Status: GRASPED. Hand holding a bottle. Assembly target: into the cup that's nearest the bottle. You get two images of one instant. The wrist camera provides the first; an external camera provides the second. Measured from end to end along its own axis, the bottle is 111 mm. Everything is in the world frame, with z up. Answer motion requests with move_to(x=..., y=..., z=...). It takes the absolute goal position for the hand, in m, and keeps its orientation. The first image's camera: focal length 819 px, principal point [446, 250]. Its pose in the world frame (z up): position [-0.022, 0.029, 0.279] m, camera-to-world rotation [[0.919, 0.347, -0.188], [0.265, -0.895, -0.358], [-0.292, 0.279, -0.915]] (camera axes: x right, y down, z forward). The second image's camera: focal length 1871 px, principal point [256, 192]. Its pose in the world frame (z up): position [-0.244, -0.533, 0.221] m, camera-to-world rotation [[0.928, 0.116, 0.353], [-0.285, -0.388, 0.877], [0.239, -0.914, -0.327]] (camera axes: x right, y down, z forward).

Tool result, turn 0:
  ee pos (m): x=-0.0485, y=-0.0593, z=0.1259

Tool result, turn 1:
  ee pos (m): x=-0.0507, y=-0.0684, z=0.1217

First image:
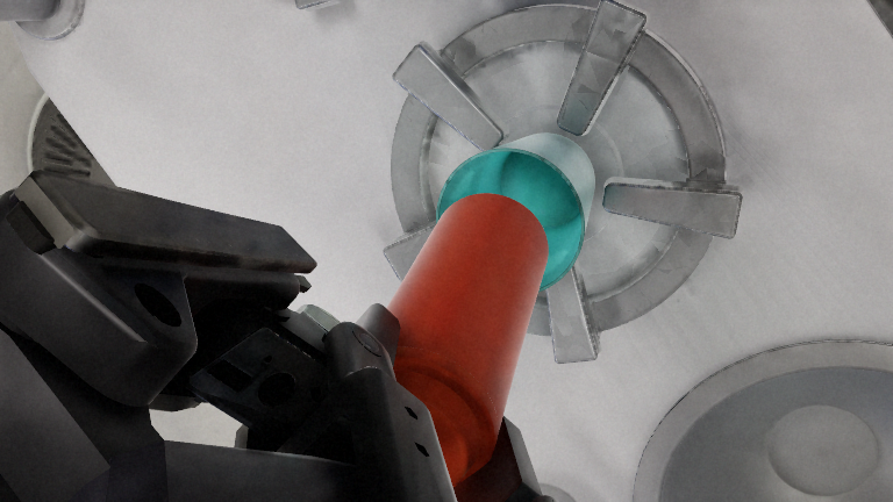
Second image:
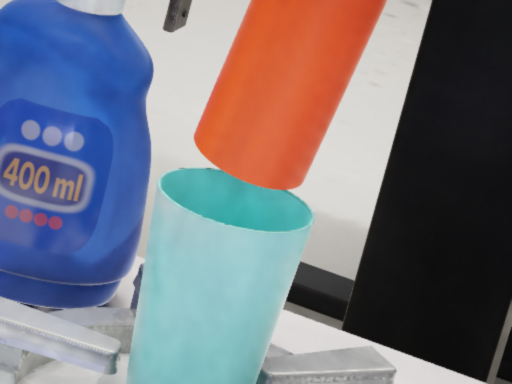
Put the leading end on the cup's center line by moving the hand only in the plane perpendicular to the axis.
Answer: move_to(x=-0.0498, y=-0.0647, z=0.1217)

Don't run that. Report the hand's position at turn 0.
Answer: x=-0.0485, y=-0.0593, z=0.1259

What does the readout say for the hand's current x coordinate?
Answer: -0.0507
